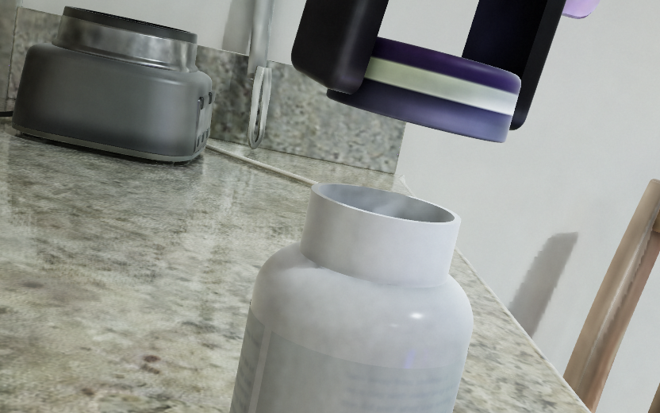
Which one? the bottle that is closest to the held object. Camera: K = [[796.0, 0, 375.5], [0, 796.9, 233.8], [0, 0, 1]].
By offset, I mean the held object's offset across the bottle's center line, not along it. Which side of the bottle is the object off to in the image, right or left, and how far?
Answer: Right, 2.2 mm
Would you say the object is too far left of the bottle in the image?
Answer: No
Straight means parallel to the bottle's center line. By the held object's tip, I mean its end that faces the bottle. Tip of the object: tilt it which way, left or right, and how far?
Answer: 2.0° to the right
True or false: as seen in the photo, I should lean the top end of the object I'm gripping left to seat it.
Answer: True
